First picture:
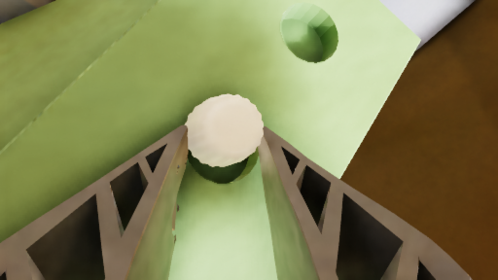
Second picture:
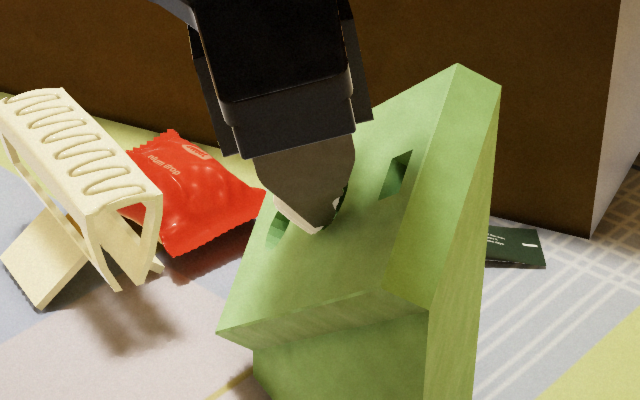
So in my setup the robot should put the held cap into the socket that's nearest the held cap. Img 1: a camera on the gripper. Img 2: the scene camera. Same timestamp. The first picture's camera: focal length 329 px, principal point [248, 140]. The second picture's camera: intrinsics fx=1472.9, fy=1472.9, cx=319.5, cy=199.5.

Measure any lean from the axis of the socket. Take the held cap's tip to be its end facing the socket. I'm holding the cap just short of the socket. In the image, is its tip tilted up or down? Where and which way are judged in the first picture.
Up
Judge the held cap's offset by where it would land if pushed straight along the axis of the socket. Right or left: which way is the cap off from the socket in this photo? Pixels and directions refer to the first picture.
It's off to the left.
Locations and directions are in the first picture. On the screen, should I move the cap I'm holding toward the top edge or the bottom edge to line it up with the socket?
bottom
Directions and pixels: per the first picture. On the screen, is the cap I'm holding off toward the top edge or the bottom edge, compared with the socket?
top
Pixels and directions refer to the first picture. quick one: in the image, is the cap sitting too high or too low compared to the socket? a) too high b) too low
a
